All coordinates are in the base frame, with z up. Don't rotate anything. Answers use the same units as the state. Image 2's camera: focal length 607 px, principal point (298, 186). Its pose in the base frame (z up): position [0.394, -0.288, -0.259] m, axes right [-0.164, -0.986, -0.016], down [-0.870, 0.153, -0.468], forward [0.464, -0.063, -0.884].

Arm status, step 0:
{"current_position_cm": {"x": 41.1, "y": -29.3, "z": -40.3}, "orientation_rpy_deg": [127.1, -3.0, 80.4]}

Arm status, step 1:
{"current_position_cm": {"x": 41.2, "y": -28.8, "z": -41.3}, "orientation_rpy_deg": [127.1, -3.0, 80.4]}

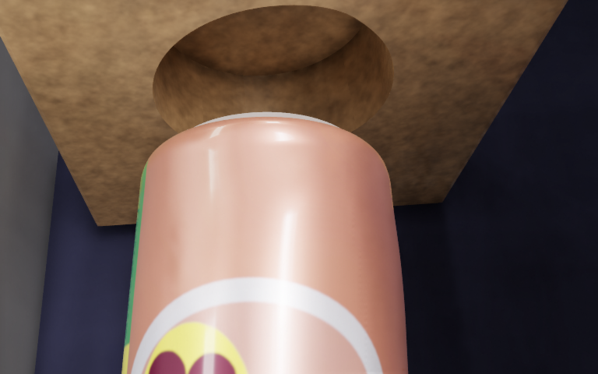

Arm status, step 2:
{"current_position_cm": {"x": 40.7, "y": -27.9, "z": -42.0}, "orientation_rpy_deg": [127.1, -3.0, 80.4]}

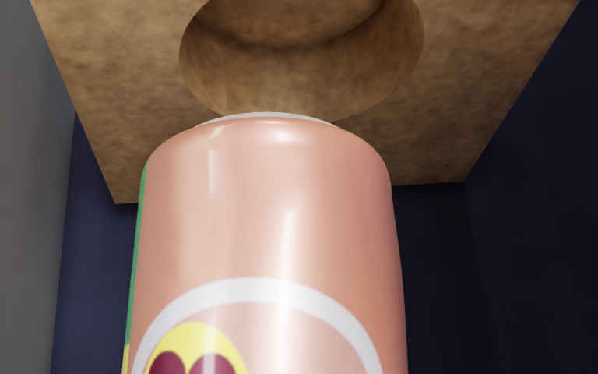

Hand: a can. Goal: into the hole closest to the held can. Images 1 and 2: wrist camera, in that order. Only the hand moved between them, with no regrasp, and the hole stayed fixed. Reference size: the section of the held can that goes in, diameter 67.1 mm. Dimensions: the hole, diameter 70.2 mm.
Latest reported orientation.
[127.1, -3.0, 80.4]
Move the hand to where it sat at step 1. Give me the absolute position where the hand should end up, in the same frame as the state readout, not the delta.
{"x": 41.2, "y": -28.8, "z": -41.3}
